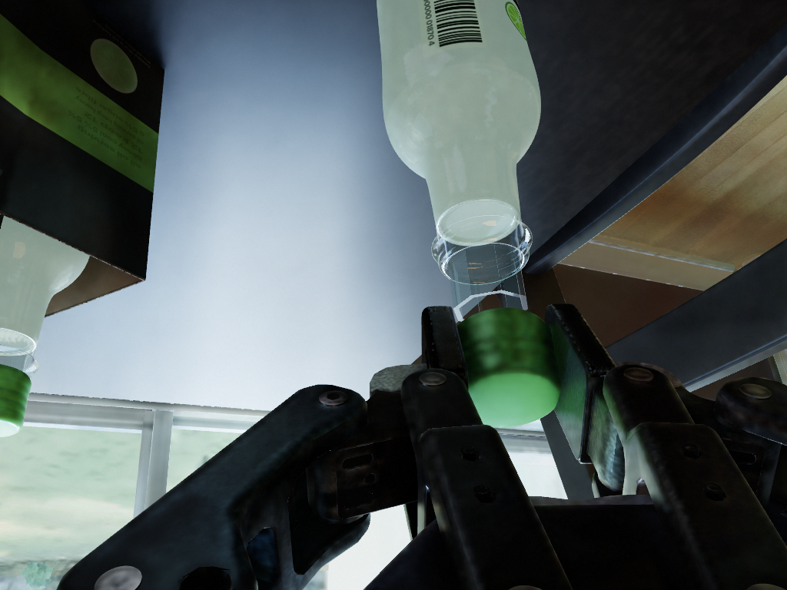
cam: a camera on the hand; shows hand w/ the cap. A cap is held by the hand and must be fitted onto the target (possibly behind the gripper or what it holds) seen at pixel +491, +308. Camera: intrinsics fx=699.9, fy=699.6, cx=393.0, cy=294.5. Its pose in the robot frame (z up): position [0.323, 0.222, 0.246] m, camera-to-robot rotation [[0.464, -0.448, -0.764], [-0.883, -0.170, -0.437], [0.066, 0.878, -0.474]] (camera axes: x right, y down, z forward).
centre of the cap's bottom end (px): x=499, y=340
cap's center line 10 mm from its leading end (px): x=504, y=373
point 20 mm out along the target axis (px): x=501, y=378
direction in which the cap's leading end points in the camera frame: [-0.02, -0.74, 0.67]
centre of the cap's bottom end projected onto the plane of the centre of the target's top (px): x=491, y=291
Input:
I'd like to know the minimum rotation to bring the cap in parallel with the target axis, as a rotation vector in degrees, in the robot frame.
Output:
[9, -11, 0]
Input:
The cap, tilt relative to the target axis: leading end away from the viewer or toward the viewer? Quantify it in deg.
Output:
14 deg away
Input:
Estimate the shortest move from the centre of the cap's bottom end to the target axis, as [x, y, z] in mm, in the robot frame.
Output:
[-8.2, -5.5, 0.0]
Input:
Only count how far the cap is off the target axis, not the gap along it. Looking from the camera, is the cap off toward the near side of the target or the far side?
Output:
Near side
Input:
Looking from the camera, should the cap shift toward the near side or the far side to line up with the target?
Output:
Far side
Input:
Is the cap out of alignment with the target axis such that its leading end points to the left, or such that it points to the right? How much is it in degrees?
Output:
0 deg
